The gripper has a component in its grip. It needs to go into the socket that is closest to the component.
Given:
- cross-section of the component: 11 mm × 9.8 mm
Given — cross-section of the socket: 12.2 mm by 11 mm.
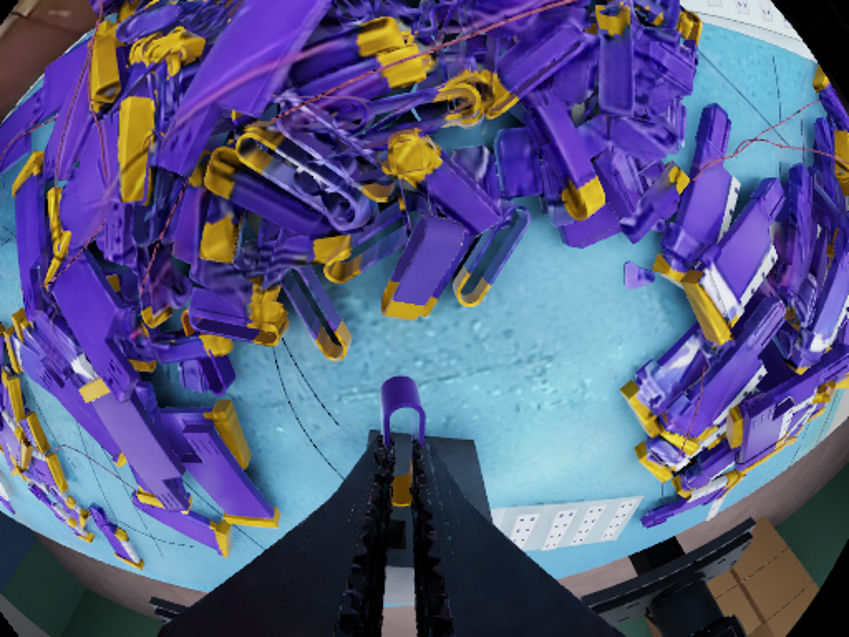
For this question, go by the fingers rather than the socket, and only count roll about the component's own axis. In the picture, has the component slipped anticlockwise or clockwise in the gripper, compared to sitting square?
anticlockwise

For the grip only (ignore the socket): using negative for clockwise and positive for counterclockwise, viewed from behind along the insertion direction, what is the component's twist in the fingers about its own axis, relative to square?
9°

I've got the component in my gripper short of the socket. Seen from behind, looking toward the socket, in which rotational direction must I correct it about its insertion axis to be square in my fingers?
Clockwise

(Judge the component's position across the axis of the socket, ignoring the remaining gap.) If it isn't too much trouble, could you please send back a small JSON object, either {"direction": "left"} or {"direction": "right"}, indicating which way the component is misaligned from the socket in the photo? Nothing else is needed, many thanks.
{"direction": "right"}

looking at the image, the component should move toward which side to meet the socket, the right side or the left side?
the left side

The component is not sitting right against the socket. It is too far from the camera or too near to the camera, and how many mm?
Too far from the camera, by 2.9 mm.

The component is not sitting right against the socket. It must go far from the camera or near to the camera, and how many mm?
Near to the camera, by 2.9 mm.

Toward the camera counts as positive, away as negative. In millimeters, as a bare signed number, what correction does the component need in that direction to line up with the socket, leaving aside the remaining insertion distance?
2.9

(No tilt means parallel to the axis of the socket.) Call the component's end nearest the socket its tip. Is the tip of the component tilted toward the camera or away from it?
away

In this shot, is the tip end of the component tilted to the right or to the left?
It's tilted to the right.

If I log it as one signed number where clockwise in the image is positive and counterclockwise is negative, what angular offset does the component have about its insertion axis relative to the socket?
-9°
